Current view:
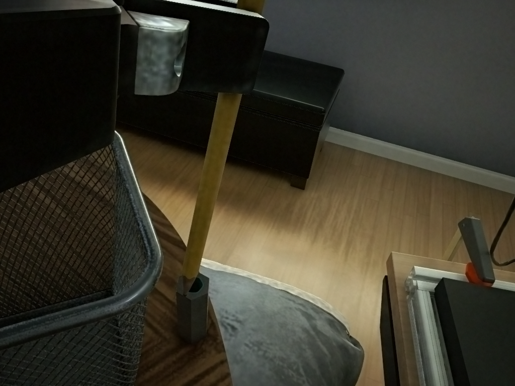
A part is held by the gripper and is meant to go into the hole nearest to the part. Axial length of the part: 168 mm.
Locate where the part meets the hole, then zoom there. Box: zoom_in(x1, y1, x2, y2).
zoom_in(140, 250, 240, 350)
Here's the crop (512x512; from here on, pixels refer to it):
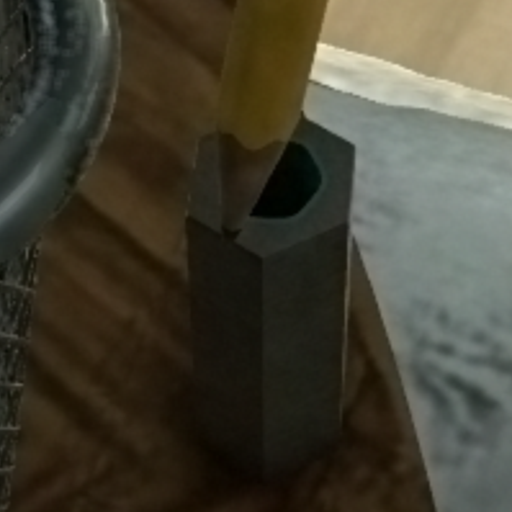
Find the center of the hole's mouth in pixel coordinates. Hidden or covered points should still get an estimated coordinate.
(272, 178)
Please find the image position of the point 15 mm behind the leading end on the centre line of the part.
(252, 134)
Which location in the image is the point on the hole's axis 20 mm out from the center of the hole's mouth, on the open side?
(272, 50)
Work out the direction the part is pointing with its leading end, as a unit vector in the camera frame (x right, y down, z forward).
[-0.25, 0.79, 0.56]
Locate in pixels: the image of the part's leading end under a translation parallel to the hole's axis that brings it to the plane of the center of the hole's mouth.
(228, 247)
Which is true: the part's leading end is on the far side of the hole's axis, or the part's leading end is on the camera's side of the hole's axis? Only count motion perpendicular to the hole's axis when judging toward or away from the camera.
Camera's side
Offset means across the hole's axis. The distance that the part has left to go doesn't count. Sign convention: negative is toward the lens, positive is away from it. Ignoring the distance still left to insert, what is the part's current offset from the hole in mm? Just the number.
-7.3
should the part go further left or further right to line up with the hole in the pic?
further right
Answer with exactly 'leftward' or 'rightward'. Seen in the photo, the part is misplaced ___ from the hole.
leftward
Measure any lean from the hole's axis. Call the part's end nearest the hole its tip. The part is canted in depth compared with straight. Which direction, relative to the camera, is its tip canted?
Toward the camera
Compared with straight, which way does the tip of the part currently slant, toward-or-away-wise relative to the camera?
Toward the camera
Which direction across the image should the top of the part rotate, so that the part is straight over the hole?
Left
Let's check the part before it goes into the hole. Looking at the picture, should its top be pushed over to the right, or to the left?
Left
